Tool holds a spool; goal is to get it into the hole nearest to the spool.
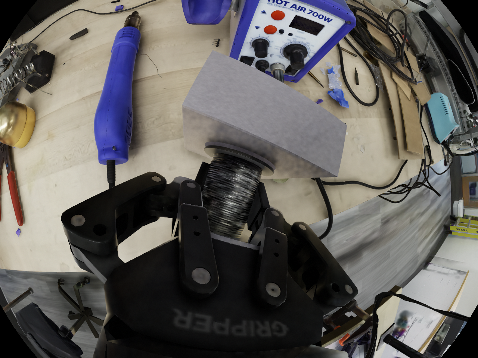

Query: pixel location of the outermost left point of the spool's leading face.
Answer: (204, 148)

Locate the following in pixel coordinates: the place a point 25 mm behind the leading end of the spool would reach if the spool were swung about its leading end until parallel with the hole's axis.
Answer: (228, 192)

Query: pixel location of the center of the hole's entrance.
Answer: (239, 157)

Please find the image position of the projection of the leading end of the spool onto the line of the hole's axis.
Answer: (238, 161)

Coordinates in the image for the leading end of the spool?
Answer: (239, 160)

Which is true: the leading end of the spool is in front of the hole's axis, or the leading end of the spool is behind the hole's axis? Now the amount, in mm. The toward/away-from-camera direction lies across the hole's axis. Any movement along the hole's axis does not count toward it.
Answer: Hard to tell from this view: probably between 12.0 mm in front and 4.0 mm behind. A closer look or another angle would help.

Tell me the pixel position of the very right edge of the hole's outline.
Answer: (274, 170)

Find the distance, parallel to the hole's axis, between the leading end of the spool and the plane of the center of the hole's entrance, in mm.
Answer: 3.6 mm

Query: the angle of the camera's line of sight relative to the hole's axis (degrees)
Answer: 78°

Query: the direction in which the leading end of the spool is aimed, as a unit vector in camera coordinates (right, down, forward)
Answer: [0.33, -0.94, 0.11]

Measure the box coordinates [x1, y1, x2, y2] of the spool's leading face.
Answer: [204, 144, 274, 173]

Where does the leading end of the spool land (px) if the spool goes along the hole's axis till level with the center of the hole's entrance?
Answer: (240, 156)
